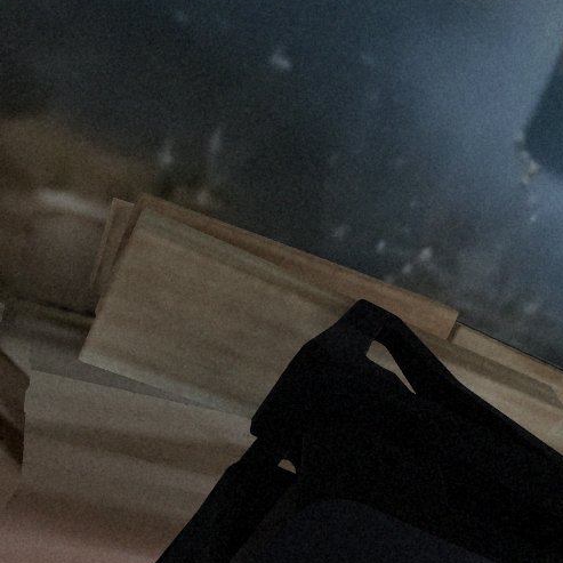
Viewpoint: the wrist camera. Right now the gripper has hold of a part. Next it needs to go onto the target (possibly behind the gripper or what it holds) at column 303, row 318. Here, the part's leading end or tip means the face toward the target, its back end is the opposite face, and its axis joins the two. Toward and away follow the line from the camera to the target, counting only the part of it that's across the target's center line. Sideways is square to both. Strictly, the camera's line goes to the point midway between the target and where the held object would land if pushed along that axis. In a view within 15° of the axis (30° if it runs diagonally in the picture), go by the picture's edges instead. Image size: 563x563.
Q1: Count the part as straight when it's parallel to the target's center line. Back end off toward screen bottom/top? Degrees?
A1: Toward screen bottom, 22°

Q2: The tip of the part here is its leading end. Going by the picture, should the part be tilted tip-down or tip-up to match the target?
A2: tip-down

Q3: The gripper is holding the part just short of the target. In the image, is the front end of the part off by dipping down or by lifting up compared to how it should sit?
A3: up

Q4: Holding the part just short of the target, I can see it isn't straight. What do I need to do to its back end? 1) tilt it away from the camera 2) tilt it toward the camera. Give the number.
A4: 1

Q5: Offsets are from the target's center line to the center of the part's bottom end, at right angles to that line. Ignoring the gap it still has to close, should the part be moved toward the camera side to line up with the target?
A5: No
